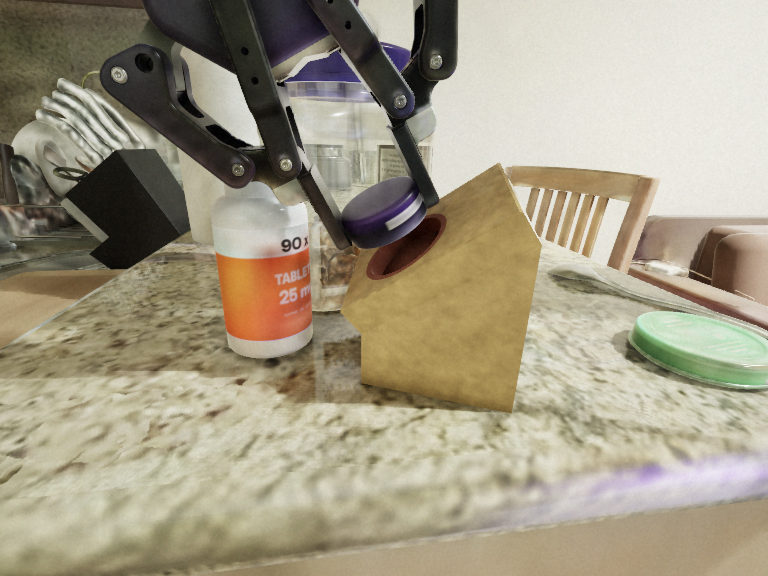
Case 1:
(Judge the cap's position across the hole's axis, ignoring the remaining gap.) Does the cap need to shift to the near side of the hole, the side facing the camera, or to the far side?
near
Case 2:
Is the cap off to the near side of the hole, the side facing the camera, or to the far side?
far
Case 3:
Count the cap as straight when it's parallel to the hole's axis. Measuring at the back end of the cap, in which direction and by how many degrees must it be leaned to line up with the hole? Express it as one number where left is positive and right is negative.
+9°
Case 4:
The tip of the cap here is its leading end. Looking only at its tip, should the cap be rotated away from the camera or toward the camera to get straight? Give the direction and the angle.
Toward the camera, 7°
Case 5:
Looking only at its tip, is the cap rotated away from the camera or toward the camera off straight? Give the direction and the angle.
Away from the camera, 7°
